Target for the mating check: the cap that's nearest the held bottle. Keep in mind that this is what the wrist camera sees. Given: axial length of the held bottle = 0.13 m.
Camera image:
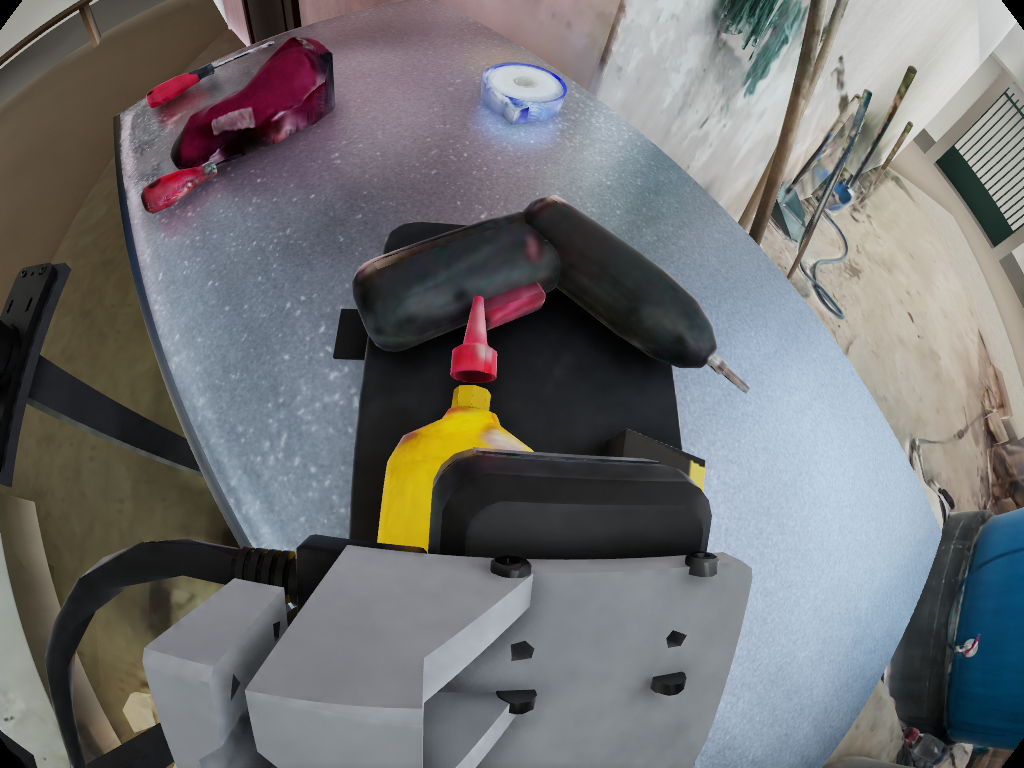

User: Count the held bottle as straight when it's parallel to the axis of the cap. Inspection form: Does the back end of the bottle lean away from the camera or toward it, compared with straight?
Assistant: The back end leans 7° toward the camera.

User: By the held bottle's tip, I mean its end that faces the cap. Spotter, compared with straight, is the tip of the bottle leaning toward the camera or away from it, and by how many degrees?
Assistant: Away from the camera, 7°

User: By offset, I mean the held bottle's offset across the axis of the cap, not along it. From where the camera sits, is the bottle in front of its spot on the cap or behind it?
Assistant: in front

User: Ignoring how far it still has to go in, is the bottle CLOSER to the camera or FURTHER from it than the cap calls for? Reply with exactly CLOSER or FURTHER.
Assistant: CLOSER

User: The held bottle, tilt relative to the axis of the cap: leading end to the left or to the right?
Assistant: right

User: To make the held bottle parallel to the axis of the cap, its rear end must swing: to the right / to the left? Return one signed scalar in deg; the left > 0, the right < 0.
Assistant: -3

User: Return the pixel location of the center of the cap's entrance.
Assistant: (473, 376)

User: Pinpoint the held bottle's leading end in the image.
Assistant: (472, 392)

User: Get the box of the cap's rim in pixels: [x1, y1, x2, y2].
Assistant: [454, 370, 492, 381]

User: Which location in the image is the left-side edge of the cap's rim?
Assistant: (453, 374)

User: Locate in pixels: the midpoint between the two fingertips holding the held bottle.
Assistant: (453, 564)

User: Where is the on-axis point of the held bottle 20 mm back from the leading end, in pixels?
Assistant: (466, 438)

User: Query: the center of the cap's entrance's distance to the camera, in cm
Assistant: 18.5 cm

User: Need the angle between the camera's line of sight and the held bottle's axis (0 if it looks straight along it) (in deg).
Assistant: 68°

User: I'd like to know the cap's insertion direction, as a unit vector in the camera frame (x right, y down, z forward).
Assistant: [0.05, -0.96, 0.28]

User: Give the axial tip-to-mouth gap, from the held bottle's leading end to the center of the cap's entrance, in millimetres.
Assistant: 8.5 mm

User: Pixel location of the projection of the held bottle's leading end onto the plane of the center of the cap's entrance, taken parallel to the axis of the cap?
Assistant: (474, 372)
